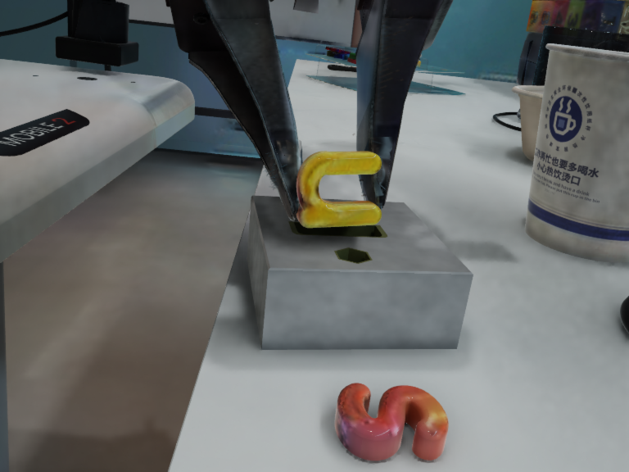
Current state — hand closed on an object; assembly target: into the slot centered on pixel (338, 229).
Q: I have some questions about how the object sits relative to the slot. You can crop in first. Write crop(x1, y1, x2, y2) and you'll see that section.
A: crop(260, 120, 440, 300)
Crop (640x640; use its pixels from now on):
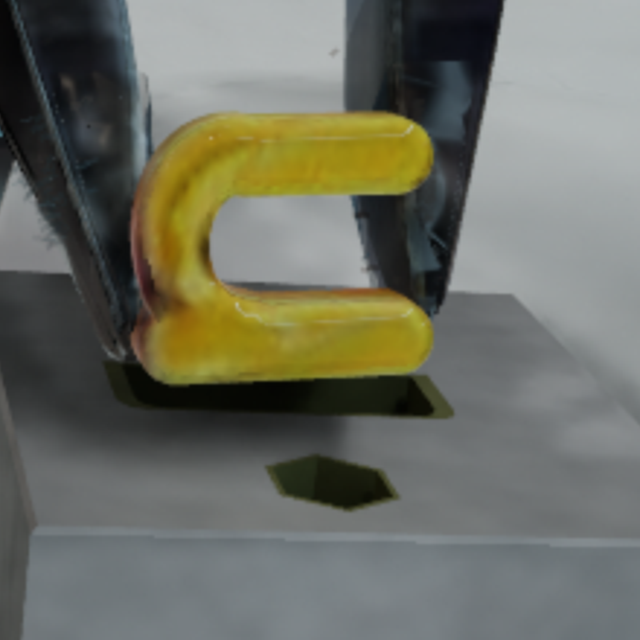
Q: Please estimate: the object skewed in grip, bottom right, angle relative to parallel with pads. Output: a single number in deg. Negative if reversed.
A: -1
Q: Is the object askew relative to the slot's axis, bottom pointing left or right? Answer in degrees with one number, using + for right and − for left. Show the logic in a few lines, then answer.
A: Bottom at (282, 375)
20 mm back along its center line: (282, 130)
If it were straight, that would be at (312, 137)
The difference has a component of 31.0 px left
At about 12.68 px/mm, that's 31.0 / 12.68 = 2.4 mm
Its tail end leans asin(2.4 / 20) = 7° that way, so its bottom points right
Answer: 7
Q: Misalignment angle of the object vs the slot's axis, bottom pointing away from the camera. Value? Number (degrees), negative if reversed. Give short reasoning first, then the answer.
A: If it were straight, the object would be seen about 70° from end-on
It's seen about 77° from end-on
Its tail end leans 77 - 70 = 7° away from the camera, so its bottom points toward the camera
Answer: -7
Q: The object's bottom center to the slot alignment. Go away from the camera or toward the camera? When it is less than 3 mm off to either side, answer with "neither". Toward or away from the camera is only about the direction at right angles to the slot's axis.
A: Away
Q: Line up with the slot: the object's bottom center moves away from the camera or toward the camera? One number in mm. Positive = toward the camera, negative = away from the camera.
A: -14.7
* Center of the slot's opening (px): (279, 390)
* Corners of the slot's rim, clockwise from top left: (121, 364), (410, 375), (441, 416), (137, 406)
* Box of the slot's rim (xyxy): [121, 364, 441, 416]
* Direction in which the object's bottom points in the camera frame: [0.01, 0.97, 0.23]
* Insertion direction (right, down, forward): [-0.10, 0.93, 0.36]
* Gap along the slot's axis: 6.7 mm
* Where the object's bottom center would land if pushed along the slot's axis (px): (272, 451)
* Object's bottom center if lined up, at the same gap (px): (288, 319)
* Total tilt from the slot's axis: 10 degrees
